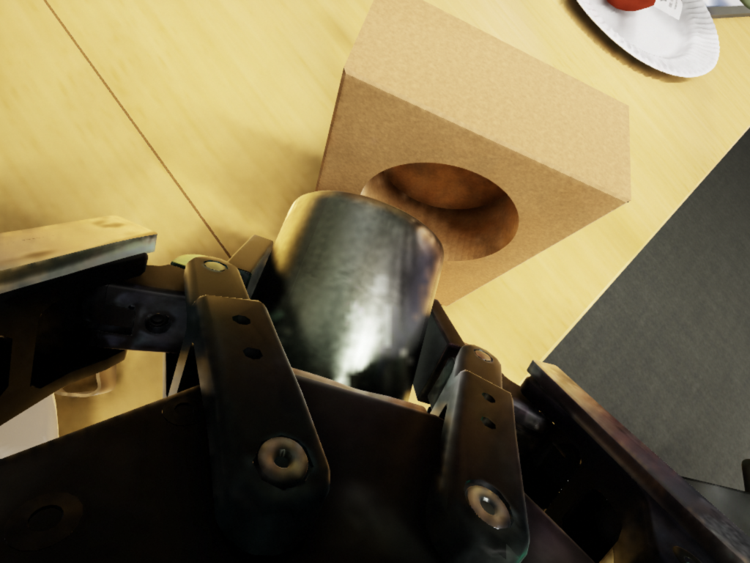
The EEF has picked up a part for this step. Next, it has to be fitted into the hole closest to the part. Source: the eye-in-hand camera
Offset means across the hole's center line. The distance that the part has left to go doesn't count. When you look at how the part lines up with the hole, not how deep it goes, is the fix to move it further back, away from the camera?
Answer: Yes
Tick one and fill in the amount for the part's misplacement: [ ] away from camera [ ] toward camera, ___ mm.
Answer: Toward camera, 2.2 mm
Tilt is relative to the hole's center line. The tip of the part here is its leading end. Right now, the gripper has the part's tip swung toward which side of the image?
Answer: Right
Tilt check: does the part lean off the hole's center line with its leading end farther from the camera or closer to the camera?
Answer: closer
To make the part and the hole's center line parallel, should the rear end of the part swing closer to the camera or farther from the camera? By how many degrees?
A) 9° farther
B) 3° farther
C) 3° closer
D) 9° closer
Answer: D
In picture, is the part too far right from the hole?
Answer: No
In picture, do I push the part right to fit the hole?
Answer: Yes
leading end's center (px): [369, 231]
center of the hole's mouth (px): [434, 220]
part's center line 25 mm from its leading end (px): [346, 295]
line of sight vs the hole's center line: 55°
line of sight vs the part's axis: 69°
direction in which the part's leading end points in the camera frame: [0.30, -0.92, 0.24]
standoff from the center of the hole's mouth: 13.4 mm
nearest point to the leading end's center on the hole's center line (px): [427, 250]
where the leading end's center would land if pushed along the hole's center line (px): [378, 201]
